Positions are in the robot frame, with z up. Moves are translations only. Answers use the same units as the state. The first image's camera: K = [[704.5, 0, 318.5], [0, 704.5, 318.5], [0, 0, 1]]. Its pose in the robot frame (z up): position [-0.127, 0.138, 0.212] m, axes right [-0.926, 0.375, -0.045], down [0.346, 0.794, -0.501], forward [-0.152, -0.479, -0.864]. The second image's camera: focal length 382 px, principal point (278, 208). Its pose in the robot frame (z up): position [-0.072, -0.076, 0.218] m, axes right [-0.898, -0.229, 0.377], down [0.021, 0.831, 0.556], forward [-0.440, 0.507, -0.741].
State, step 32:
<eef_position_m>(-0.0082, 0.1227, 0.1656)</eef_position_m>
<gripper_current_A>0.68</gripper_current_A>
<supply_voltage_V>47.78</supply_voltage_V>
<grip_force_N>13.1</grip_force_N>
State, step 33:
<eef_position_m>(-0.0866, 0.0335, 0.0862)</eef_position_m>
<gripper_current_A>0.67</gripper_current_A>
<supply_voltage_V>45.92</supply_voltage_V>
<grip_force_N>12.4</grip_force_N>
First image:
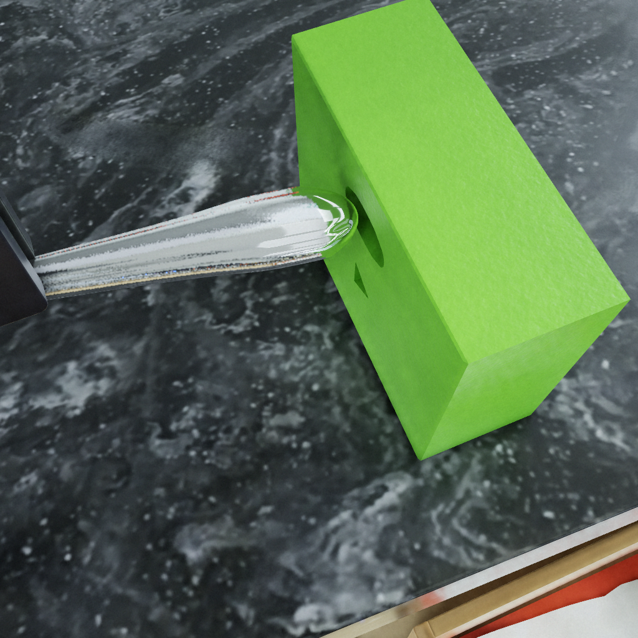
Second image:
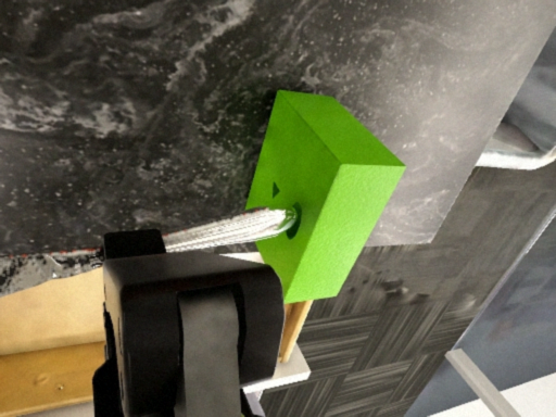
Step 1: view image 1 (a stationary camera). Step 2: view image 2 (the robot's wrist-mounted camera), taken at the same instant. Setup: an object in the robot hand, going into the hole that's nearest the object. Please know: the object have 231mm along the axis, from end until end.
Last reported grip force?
12.4 N
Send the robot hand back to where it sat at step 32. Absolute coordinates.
(-0.0082, 0.1227, 0.1656)
